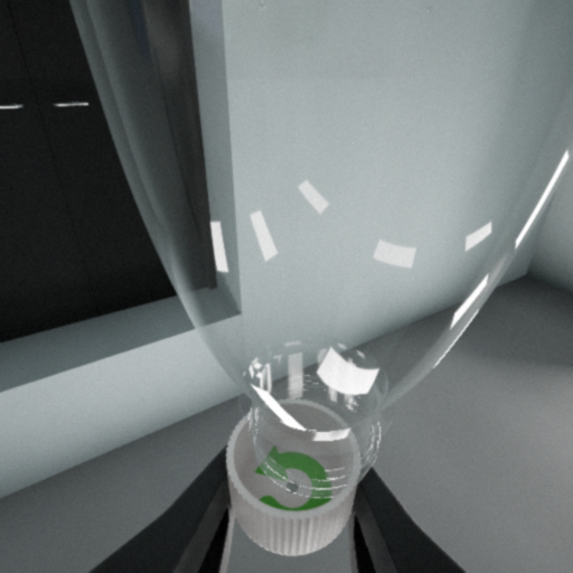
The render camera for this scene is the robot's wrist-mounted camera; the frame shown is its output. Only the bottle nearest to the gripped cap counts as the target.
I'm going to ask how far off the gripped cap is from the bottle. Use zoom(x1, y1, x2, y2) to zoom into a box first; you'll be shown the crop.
zoom(110, 290, 390, 570)
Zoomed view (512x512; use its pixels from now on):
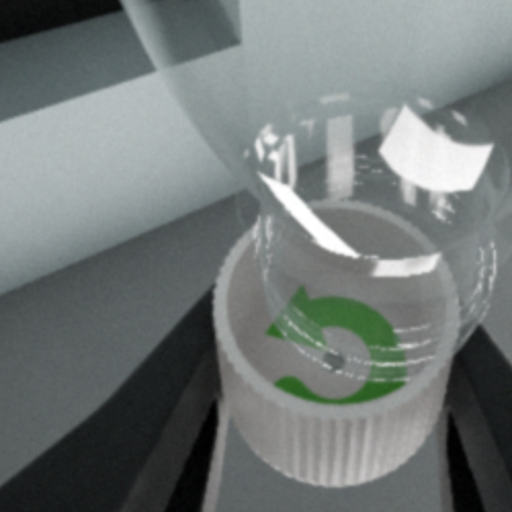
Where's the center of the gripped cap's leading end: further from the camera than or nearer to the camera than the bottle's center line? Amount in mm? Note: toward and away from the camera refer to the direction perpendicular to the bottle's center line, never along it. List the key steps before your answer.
Leading end at (336, 293), bottle at (372, 278)
Gap along the axis ≈ 2.0 mm
Pushed straight on, it lands at (336, 282)
Its miss has a component of 6.2 px nearer to the camera
Scale that way ≈ 6.72 px/mm
Offset = 6.2 / 6.72 = 0.9 mm
Answer: nearer, 0.9 mm
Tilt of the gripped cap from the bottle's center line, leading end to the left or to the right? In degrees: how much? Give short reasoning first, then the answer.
Leading end at (336, 293)
10 mm back along its center line: (334, 339)
If it were straight, that would be at (335, 340)
The difference has a component of 1.1 px to the left
At about 7.36 px/mm, that's 1.1 / 7.36 = 0.1 mm
Its rear end leans asin(0.1 / 10) = 1° that way, so its leading end points to the right
Answer: right, 1 degree
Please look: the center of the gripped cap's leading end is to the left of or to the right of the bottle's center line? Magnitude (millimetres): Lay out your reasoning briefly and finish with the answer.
Leading end at (336, 293), bottle at (372, 278)
Gap along the axis ≈ 2.0 mm
Pushed straight on, it lands at (336, 282)
Its miss has a component of 35.4 px to the left
Scale that way ≈ 7.86 px/mm
Offset = 35.4 / 7.86 = 4.5 mm
Answer: left, 4.5 mm
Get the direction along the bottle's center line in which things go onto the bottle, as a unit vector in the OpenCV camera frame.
[0.00, -0.87, -0.50]
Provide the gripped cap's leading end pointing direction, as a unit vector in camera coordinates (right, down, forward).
[0.02, -0.85, -0.52]
